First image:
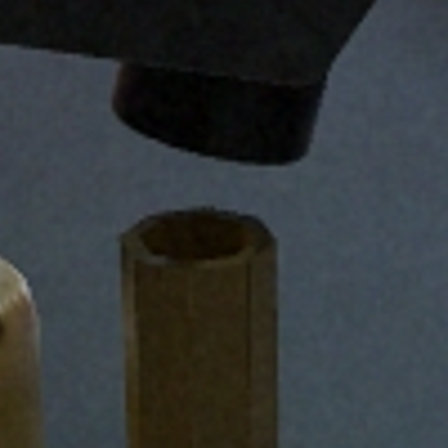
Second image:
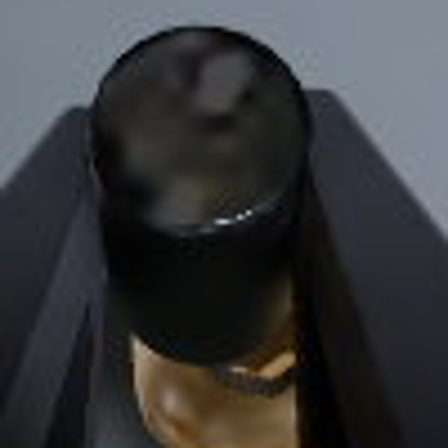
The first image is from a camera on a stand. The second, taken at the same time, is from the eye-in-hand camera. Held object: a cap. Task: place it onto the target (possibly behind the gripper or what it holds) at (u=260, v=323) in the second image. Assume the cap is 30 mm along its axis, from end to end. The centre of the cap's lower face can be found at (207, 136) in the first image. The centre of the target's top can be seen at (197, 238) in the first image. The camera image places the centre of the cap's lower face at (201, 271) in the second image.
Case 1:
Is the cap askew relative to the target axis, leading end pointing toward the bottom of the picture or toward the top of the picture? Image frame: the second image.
down
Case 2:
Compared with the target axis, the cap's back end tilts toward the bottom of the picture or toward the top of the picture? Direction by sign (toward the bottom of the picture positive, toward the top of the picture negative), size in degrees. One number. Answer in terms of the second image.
-16.8
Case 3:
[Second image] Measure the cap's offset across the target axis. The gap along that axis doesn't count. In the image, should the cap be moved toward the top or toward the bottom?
Bottom
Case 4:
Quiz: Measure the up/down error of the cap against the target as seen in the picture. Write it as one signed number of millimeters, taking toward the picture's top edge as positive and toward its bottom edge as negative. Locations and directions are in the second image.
+4.0 mm
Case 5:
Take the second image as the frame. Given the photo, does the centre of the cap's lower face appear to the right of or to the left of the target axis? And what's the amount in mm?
left, 5.2 mm
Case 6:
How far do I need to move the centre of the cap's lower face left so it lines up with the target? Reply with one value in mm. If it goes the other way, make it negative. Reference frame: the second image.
-5.2
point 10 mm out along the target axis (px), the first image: (193, 116)
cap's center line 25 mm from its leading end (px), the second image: (200, 149)
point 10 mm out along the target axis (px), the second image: (266, 322)
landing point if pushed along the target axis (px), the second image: (200, 274)
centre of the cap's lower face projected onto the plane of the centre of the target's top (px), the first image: (209, 204)
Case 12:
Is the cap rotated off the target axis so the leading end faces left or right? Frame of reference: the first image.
left
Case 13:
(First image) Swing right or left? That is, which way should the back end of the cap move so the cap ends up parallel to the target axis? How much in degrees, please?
left, 14.6°
